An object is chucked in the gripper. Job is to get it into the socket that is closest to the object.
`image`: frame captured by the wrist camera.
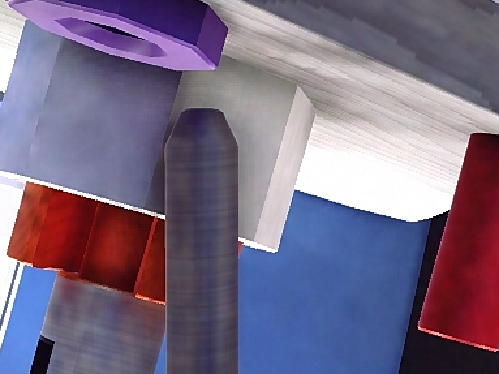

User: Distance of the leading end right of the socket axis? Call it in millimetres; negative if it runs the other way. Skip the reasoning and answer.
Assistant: 9.6

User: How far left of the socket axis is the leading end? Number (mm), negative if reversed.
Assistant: -9.6

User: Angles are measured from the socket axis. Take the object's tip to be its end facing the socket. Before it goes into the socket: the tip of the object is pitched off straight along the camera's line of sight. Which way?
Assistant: Toward the lens

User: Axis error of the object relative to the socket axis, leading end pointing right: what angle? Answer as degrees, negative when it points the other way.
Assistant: -16

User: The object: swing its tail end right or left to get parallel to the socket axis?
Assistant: Left

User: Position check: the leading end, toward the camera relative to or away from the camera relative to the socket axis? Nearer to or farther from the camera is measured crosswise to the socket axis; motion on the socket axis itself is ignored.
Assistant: Away

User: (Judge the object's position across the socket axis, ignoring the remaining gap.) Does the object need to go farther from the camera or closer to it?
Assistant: Closer to the camera, by 4.2 mm.

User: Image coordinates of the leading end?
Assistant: (201, 109)

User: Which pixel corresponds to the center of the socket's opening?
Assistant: (112, 38)

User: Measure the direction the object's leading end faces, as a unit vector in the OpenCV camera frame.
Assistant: [0.00, -1.00, -0.06]

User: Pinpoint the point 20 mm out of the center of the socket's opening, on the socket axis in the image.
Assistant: (50, 253)

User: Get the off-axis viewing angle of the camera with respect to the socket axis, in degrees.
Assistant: 80

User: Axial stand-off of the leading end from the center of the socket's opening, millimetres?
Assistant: 3.3 mm

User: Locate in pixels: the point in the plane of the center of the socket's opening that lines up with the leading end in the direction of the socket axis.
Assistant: (211, 76)

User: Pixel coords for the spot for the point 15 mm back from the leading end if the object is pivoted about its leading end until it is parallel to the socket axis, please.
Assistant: (158, 262)

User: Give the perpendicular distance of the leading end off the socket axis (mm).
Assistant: 10.5

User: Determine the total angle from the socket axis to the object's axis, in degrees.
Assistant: 16
